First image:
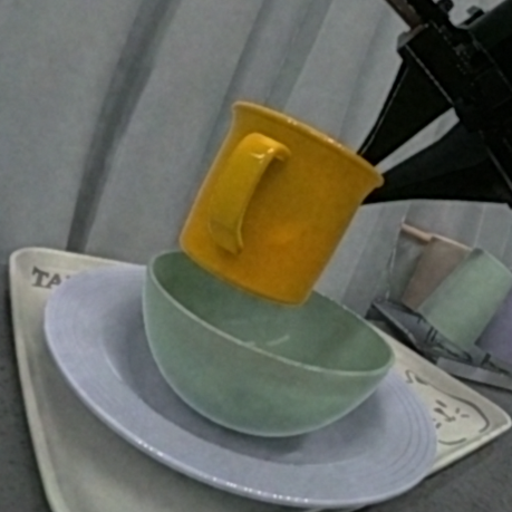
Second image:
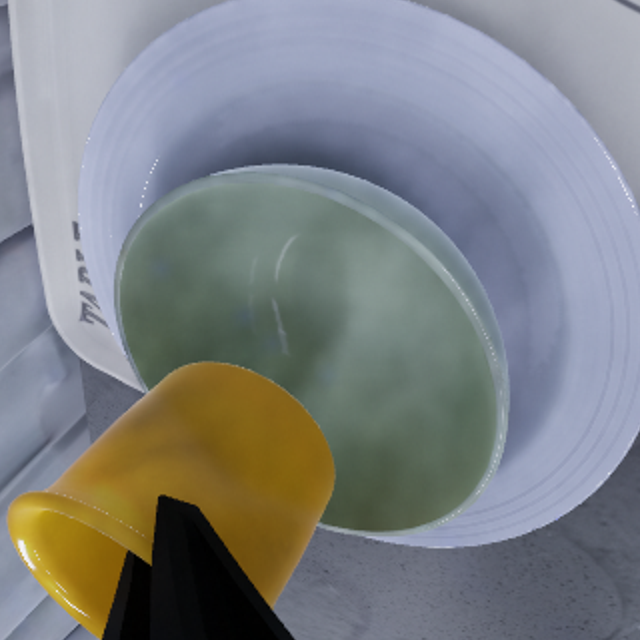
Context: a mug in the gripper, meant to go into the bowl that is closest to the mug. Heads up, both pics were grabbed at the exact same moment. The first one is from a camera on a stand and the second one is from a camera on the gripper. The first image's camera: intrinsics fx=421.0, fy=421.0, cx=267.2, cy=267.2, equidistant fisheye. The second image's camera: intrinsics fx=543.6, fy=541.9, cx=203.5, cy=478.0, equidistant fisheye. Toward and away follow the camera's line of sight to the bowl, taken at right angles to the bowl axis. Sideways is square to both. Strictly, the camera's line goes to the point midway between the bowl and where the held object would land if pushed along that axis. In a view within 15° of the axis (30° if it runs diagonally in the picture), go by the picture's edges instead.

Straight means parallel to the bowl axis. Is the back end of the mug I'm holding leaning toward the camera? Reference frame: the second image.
Yes.
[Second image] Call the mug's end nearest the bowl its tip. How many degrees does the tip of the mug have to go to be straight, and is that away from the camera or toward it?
6°, toward the camera
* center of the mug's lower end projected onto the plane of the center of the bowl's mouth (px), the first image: (233, 292)
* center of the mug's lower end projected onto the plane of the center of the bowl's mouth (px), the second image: (259, 424)
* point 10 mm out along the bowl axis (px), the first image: (282, 285)
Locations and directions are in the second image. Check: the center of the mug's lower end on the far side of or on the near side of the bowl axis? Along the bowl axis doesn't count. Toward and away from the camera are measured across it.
far side
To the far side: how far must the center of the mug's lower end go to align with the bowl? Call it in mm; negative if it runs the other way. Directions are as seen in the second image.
-24
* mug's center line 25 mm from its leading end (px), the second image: (203, 496)
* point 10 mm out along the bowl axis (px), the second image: (269, 406)
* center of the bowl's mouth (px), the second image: (285, 386)
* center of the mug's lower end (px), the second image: (241, 446)
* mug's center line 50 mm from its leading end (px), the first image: (289, 179)
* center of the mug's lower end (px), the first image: (241, 271)
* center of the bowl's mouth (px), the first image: (275, 302)
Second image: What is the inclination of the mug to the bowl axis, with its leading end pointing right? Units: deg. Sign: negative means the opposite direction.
-1
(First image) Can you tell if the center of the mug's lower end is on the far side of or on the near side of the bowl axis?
near side
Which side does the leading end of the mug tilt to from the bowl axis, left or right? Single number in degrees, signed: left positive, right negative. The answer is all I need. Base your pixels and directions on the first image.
6
